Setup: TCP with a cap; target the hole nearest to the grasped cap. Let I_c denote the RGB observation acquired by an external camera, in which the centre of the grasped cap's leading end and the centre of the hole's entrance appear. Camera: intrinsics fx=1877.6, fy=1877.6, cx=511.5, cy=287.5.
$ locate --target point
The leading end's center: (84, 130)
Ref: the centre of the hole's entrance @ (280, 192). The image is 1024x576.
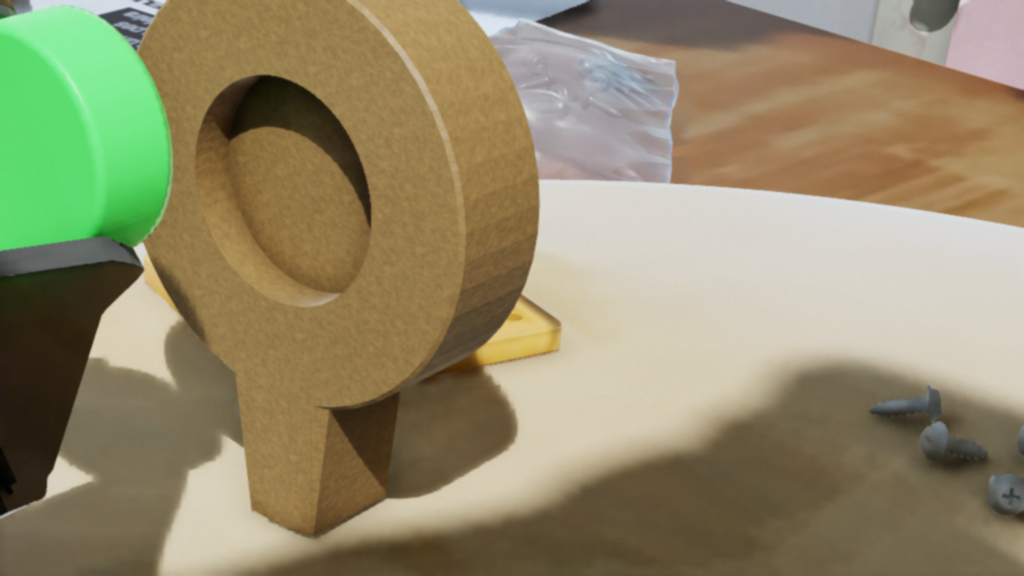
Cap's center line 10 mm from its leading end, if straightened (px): (24, 147)
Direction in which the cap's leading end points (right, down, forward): [0.60, -0.29, 0.75]
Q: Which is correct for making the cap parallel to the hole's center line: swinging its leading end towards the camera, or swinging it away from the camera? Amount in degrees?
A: 0.9° away
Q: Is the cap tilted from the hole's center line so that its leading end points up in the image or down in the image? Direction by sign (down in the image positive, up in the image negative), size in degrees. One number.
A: -0.4
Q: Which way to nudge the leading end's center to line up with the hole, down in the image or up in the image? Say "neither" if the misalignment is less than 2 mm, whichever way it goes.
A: Down
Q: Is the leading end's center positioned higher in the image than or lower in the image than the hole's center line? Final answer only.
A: Higher
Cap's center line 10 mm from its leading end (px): (23, 148)
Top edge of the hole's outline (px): (242, 78)
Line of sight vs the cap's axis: 52.0°
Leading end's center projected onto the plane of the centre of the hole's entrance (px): (249, 84)
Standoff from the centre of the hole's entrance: 31.0 mm
